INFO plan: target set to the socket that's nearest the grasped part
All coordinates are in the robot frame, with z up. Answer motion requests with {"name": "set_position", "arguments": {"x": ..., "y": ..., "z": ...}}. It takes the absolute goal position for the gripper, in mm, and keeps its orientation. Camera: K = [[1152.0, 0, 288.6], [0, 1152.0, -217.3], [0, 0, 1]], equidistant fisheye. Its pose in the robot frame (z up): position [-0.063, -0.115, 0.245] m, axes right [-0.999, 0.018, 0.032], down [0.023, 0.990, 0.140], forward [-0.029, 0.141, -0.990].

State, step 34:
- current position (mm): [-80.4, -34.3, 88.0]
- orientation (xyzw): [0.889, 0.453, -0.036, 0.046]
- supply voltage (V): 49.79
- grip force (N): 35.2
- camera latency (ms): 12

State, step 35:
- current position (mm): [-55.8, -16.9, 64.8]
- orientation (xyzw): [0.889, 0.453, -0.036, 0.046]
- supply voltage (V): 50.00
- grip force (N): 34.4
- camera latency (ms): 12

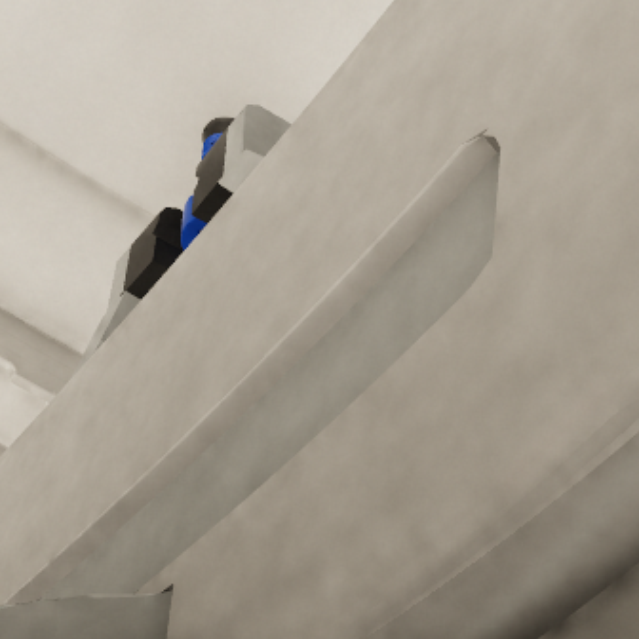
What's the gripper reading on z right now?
64.8 mm

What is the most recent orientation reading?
[0.889, 0.453, -0.036, 0.046]

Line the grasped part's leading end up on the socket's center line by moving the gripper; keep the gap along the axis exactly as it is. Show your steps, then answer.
Now at [-55.8, -16.9, 64.8]
Move by [0.0, 2.0, 0.0]
x: -55.8 + 0.0 = -55.8
y: -16.9 + 2.0 = -14.9
z: 64.8 + 0.0 = 64.8
Final answer: {"name": "set_position", "arguments": {"x": -55.8, "y": -14.9, "z": 64.8}}
